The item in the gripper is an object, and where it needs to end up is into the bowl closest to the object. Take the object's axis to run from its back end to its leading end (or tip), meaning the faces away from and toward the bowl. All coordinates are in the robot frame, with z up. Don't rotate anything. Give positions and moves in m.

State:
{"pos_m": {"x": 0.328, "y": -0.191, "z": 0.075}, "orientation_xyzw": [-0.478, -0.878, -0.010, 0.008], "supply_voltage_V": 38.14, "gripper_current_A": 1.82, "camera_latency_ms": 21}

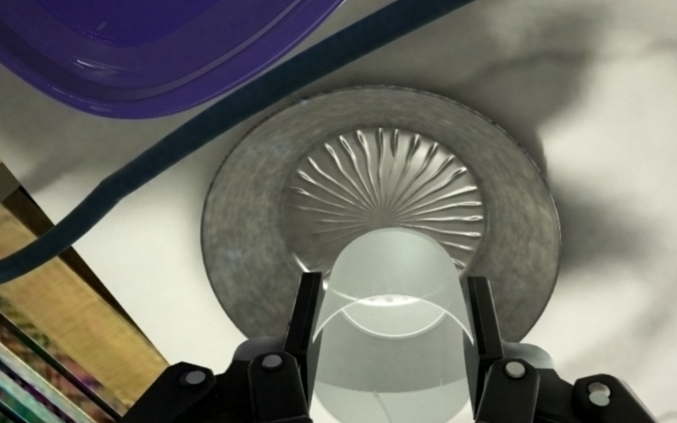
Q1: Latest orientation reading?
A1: [-0.478, -0.878, -0.010, 0.008]
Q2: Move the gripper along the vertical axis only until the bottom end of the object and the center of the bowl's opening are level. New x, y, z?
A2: {"x": 0.328, "y": -0.191, "z": 0.050}
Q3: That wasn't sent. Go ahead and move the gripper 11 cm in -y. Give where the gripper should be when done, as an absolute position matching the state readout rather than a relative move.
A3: {"x": 0.328, "y": -0.301, "z": 0.075}
